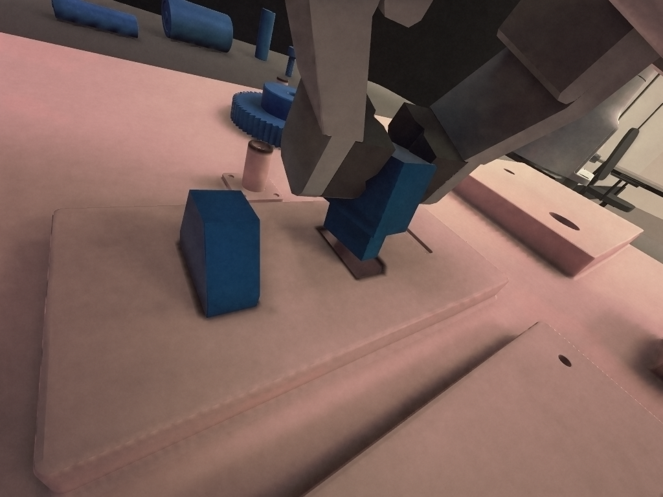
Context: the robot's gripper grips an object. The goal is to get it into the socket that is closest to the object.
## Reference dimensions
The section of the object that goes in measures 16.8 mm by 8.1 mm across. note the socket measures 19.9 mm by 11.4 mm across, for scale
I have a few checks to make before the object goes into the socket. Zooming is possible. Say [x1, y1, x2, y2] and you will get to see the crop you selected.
[260, 170, 410, 320]
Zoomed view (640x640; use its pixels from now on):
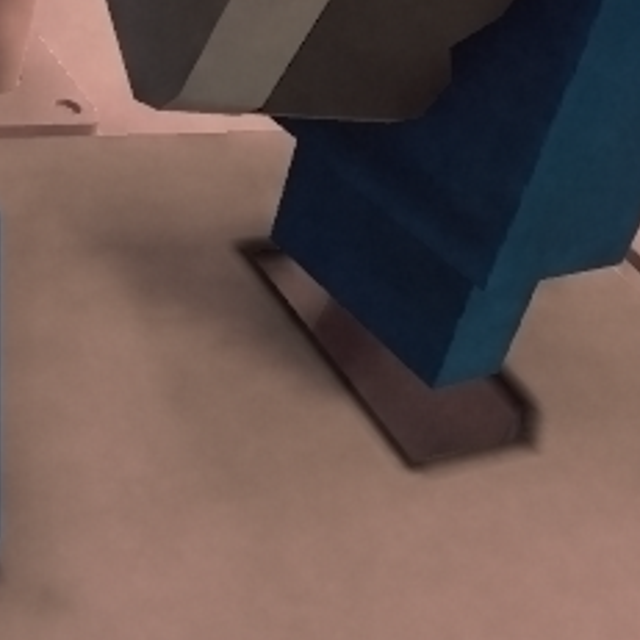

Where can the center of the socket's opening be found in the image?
(395, 337)

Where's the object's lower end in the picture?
(391, 300)

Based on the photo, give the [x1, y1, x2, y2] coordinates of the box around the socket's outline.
[255, 244, 521, 455]

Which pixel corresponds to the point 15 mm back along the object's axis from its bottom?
(472, 84)

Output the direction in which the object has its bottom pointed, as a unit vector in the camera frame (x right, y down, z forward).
[-0.27, 0.80, 0.53]

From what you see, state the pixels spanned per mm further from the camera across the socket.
8.5

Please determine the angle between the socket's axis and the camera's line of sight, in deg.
56 degrees

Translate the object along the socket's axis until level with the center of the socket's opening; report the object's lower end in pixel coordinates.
(370, 343)

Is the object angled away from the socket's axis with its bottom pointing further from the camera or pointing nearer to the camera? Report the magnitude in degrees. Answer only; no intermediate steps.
nearer, 4 degrees

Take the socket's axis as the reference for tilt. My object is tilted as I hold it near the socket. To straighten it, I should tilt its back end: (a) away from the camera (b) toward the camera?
b

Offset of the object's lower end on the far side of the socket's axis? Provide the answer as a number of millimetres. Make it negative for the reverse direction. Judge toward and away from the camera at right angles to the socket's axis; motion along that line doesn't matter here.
-1.8

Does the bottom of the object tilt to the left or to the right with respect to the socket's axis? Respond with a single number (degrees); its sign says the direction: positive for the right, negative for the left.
4

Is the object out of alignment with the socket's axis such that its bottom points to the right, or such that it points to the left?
right
